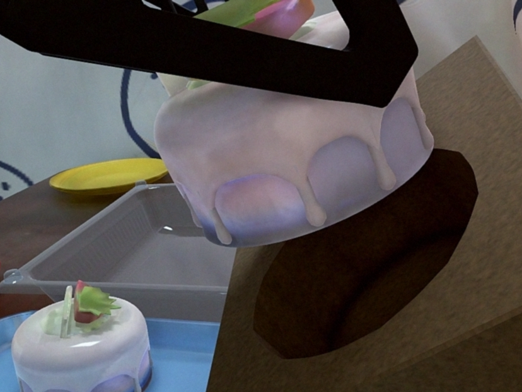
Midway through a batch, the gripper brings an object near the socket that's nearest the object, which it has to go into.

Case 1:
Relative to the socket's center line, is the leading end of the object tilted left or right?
Left

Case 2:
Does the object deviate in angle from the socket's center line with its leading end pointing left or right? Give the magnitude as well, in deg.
20° left

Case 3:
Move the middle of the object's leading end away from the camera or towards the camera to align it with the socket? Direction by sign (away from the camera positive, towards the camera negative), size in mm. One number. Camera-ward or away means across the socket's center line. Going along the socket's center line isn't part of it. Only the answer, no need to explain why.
-17.7

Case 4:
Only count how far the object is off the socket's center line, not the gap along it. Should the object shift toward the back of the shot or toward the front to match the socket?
Toward the front
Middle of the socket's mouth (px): [351, 247]
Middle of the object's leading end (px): [310, 181]
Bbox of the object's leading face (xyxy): [202, 124, 433, 248]
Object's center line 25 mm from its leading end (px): [275, 98]
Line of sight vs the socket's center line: 62°
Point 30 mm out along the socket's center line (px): [272, 168]
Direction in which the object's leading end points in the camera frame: [0.43, 0.83, 0.35]
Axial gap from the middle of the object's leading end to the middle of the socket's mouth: 14.0 mm
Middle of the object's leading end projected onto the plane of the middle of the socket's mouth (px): [342, 214]
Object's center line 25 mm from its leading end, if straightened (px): [249, 118]
